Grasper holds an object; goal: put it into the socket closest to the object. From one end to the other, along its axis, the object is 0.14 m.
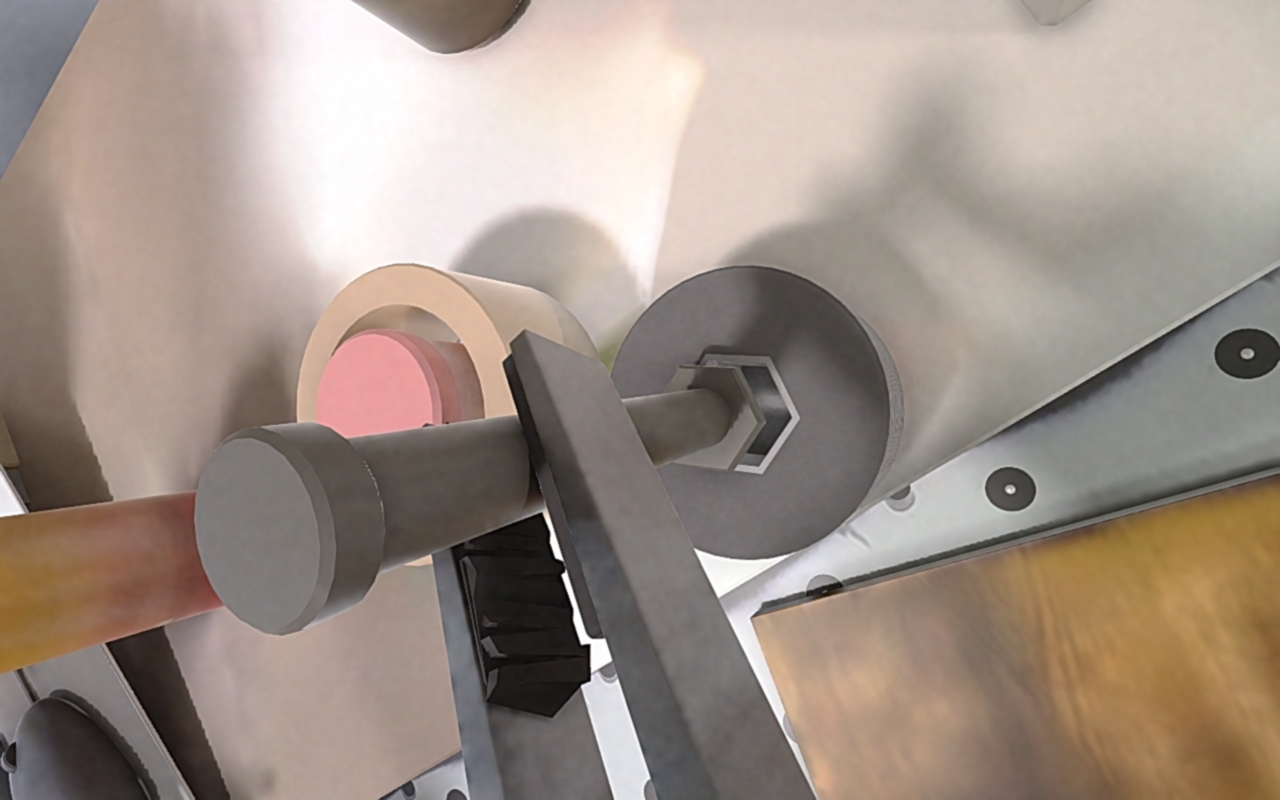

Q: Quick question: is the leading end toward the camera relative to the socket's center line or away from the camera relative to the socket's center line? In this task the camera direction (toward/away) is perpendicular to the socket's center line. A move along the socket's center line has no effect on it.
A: Away
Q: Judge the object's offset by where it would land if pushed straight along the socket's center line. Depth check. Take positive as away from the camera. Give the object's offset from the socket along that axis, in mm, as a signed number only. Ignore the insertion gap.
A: +4.9
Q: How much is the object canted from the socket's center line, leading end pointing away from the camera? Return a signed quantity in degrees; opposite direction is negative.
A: +1
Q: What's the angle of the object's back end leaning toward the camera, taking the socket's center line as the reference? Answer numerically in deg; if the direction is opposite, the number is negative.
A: +1
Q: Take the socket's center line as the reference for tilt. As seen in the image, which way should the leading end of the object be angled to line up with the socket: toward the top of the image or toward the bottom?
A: bottom
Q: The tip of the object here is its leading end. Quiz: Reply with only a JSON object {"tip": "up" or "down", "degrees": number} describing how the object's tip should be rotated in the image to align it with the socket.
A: {"tip": "down", "degrees": 3}
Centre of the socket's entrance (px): (733, 412)
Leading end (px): (710, 416)
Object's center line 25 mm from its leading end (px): (679, 423)
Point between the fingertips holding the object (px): (510, 403)
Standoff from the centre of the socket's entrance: 6.6 mm
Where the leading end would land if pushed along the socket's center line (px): (718, 415)
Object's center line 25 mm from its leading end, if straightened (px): (676, 418)
